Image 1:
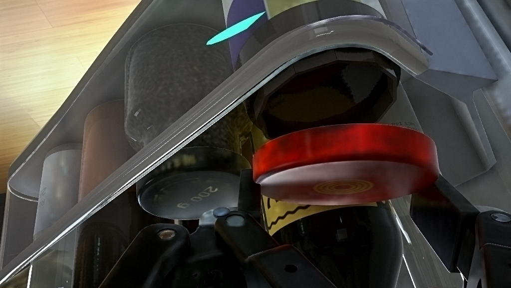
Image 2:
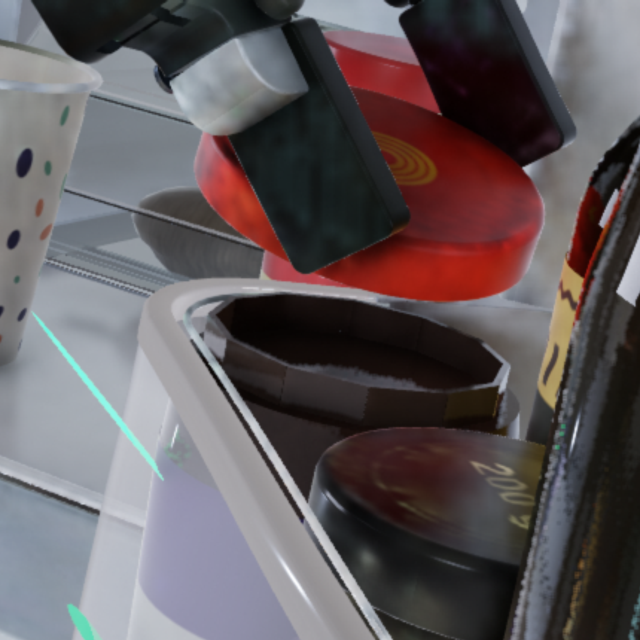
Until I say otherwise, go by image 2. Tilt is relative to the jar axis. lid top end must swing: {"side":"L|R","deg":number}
{"side":"L","deg":6}

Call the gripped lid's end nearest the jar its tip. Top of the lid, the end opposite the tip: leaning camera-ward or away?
Camera-ward

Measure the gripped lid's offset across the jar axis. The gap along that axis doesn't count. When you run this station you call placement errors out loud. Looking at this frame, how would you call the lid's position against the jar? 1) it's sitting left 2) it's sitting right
1

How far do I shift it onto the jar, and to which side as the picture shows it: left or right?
5 mm to the right
